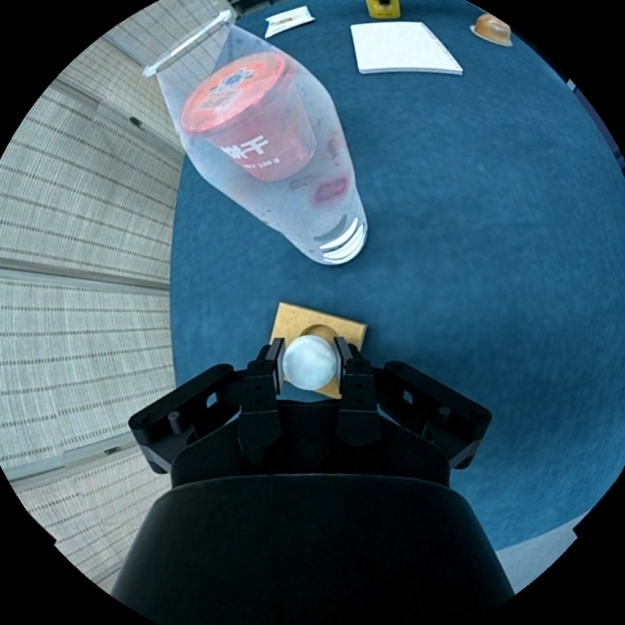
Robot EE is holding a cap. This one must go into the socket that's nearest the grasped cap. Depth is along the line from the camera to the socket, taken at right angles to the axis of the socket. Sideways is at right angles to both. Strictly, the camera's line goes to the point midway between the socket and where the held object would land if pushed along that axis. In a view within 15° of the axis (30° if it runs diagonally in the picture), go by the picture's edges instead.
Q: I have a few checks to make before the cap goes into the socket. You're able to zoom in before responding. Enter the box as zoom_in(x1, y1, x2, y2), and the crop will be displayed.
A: zoom_in(260, 290, 380, 410)
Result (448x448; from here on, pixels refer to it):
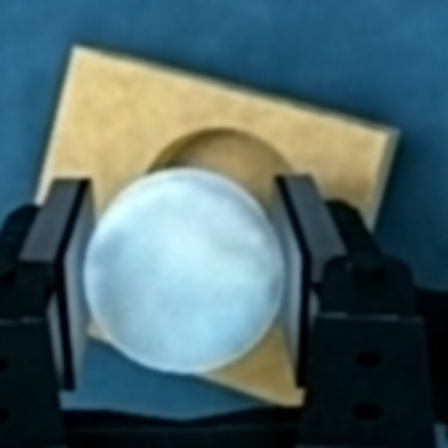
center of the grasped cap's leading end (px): (184, 259)
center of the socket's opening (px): (219, 214)
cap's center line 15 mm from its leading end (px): (184, 275)
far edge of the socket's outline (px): (144, 247)
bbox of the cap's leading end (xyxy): [92, 168, 275, 347]
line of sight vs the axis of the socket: 17°
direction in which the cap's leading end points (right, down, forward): [-0.01, 0.03, 1.00]
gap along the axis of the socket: 30 mm
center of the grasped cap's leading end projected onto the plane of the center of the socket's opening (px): (228, 237)
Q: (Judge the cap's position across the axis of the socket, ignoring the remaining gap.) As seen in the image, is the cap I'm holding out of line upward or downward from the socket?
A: downward
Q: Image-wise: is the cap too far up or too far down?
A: Too far down
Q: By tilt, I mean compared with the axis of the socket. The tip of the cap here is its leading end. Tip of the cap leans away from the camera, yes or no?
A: Yes
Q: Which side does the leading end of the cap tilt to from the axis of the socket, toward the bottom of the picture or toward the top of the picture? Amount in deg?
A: up, 8°
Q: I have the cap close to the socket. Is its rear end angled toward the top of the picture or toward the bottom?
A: Bottom
